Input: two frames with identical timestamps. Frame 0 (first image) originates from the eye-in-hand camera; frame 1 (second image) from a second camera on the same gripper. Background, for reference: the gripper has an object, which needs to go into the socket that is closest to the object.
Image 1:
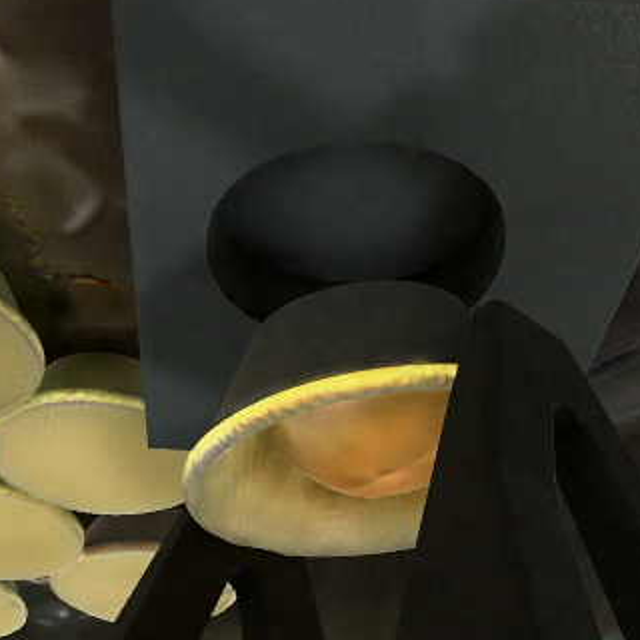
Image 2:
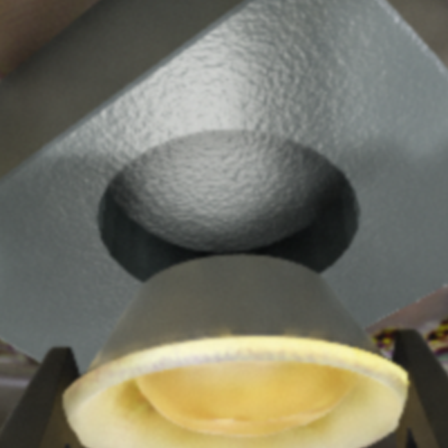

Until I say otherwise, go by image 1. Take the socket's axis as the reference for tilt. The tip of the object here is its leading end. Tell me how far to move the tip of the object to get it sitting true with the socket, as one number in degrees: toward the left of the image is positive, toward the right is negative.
-7°
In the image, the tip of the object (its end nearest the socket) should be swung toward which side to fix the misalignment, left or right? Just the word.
right
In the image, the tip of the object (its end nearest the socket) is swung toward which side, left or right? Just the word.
left
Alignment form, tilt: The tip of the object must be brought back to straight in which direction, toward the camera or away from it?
The tip must be brought back 6° away from the camera.
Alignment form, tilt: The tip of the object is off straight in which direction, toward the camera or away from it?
The tip is off straight by 6° toward the camera.
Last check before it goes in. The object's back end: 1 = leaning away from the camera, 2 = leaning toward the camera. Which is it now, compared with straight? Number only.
1
